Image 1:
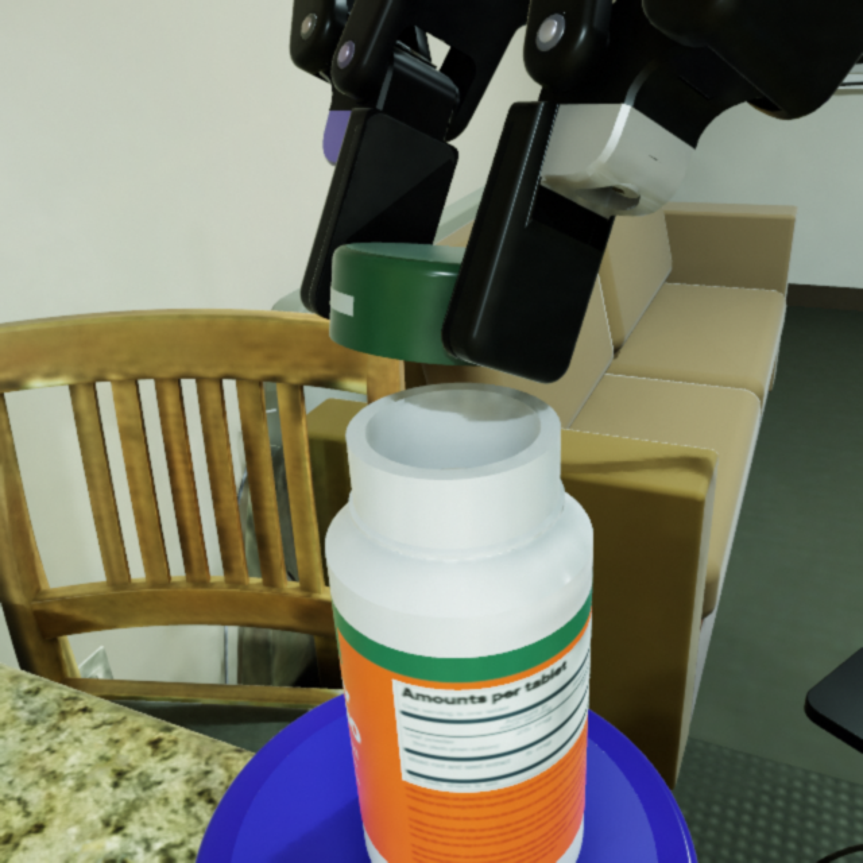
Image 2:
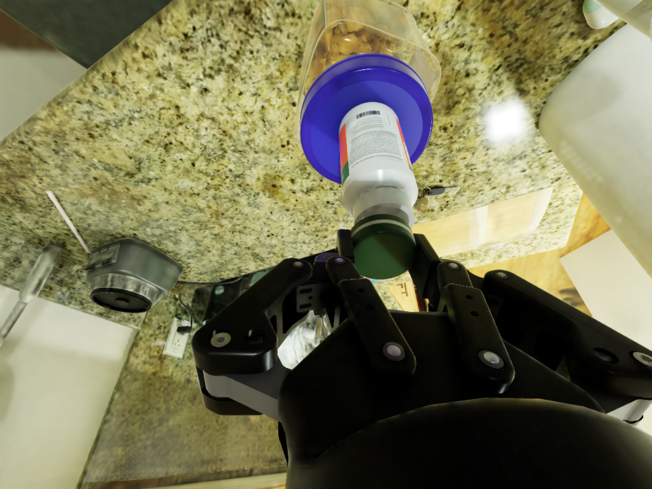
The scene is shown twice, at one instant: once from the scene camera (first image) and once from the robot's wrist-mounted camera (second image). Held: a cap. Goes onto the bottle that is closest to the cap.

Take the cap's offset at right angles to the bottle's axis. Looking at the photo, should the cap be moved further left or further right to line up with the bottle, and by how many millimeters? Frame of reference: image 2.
Further right, 4.0 mm

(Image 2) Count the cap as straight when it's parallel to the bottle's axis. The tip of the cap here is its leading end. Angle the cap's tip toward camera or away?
toward

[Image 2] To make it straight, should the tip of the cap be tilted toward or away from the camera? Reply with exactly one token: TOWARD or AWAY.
TOWARD

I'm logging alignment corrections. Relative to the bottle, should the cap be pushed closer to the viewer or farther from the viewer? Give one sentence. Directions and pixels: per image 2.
It should be pushed farther from the viewer.

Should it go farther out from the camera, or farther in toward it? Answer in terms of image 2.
Farther out from the camera, 3.0 mm.
